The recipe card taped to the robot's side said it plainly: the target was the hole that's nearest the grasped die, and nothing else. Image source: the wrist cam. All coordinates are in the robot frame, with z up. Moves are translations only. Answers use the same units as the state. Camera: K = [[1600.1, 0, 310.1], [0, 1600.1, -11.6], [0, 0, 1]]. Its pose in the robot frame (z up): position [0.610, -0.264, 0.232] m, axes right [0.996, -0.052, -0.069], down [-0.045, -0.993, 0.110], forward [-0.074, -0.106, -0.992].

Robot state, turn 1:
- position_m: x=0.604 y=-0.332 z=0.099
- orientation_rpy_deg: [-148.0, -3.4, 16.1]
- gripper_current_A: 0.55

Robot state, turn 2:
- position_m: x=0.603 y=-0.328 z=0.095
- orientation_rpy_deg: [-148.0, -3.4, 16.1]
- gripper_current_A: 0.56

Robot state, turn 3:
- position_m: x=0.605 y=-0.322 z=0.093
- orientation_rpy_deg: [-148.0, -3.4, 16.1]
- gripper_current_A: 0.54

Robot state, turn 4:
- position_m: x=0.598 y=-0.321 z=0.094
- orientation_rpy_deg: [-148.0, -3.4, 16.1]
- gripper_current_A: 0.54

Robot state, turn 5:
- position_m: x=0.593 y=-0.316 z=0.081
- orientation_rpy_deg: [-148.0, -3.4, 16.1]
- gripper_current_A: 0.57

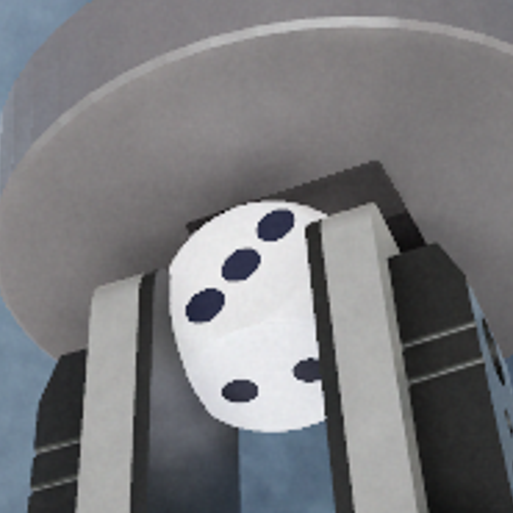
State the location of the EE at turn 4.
x=0.598 y=-0.321 z=0.094
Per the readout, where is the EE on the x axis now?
0.593 m
